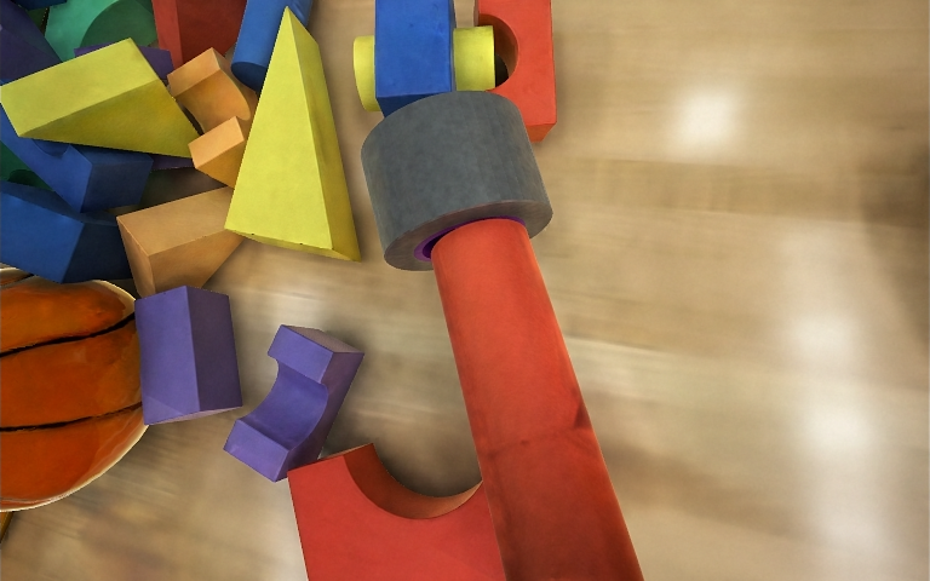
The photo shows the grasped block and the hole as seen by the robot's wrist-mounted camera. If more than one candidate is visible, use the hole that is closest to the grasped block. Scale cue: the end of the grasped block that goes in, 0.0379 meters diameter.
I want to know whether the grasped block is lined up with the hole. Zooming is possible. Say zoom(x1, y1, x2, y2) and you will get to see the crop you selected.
zoom(220, 91, 710, 581)
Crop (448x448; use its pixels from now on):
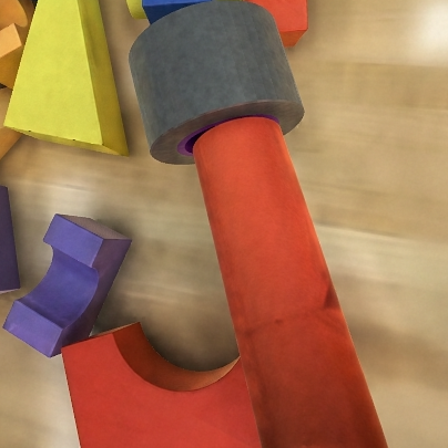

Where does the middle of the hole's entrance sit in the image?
(228, 137)

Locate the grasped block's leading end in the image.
(236, 141)

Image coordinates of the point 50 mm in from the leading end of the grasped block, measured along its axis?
(269, 257)

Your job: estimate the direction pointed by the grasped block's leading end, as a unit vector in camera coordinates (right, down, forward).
[-0.23, -0.90, 0.38]

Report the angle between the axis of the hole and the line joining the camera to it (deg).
72 degrees

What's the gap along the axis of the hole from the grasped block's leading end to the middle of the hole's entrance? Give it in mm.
5.0 mm

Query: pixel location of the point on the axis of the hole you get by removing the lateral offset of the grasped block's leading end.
(231, 147)

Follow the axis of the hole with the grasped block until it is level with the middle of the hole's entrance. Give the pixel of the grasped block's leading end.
(233, 130)

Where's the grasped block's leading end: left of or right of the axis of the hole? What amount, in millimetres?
right, 3.0 mm

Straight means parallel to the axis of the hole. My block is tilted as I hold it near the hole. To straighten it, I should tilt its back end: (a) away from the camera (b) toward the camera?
a

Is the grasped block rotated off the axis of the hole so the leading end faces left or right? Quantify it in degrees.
0 degrees

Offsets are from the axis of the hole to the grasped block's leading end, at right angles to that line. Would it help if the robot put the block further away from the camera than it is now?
Yes

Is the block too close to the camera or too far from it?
Too close

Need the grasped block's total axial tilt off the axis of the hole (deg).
11 degrees

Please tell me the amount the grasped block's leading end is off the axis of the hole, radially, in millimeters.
7.5 mm
